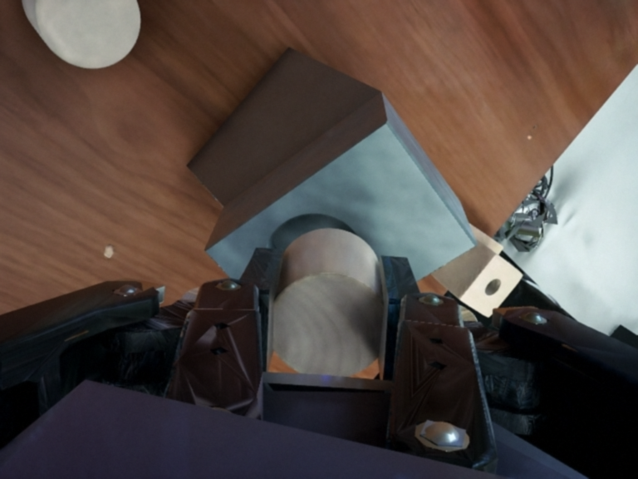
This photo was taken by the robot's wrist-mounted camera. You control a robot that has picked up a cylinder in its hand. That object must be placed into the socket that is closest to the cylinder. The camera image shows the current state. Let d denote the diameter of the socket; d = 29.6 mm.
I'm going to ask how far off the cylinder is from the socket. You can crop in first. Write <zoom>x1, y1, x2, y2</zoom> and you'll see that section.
<zoom>200, 130, 440, 370</zoom>
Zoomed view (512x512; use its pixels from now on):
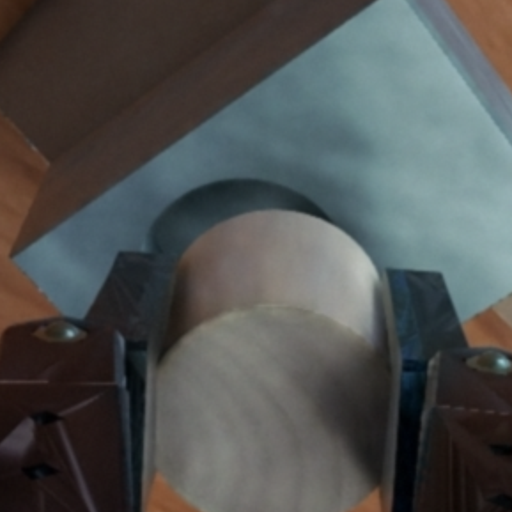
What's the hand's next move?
Swing the cylinder's tail end 5° away from the camera, pivoting on its leading end. Move the cylinder 4.6 mm left and 2.1 mm away from the camera. Then guide it straight in.
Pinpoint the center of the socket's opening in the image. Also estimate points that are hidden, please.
(244, 273)
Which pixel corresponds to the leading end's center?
(275, 311)
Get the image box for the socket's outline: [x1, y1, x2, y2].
[139, 178, 349, 362]
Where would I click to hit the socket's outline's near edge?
(251, 177)
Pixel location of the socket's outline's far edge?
(237, 363)
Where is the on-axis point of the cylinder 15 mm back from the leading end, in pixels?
(272, 363)
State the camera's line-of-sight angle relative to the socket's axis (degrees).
28
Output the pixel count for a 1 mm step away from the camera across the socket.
6.3
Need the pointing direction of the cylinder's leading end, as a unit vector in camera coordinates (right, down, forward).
[0.04, -0.36, 0.93]
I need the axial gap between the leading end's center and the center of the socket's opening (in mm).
13.5
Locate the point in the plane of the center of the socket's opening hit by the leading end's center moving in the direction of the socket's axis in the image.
(277, 263)
